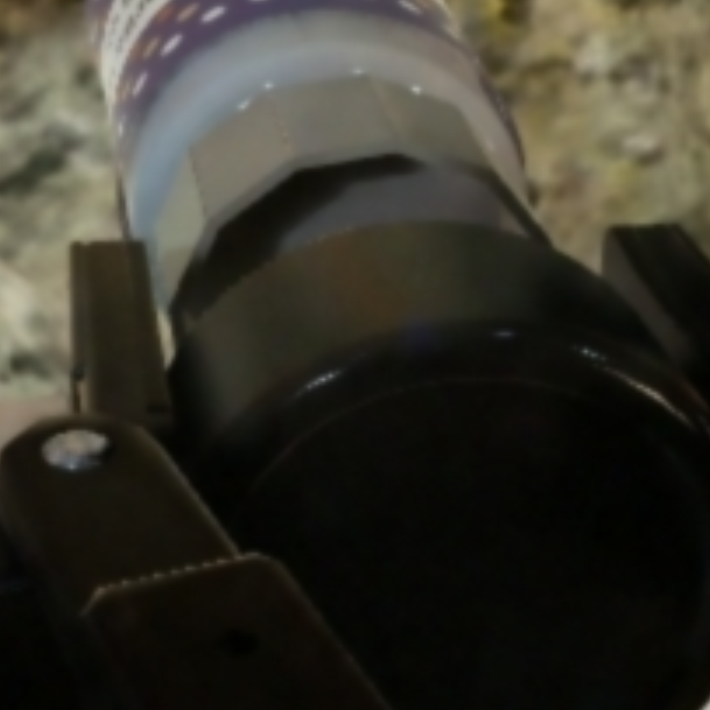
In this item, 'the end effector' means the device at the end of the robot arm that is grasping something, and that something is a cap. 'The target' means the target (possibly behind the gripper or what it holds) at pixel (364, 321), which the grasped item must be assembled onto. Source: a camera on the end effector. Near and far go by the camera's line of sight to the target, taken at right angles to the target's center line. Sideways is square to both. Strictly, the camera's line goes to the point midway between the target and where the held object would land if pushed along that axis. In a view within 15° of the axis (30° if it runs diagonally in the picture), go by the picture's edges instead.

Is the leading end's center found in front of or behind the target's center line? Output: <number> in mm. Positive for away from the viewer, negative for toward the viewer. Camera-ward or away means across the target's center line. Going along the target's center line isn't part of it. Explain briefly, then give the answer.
Leading end at (406, 454), target at (364, 321)
Gap along the axis ≈ 27.8 mm
Pushed straight on, it lands at (348, 297)
Its miss has a component of 28.2 px toward the viewer
Scale that way ≈ 8.72 px/mm
Offset = 28.2 / 8.72 = 3.2 mm
Answer: -3.2
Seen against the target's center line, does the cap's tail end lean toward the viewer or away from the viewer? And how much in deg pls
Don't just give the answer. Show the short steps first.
Leading end at (406, 454)
20 mm back along its center line: (458, 592)
If it were straight, that would be at (461, 603)
The difference has a component of 10.9 px toward the viewer
At about 10.57 px/mm, that's 10.9 / 10.57 = 1.0 mm
Its tail end leans asin(1.0 / 20) = 3° that way, so its leading end points away from the viewer
Answer: 3° toward
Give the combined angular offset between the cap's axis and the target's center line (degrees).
3
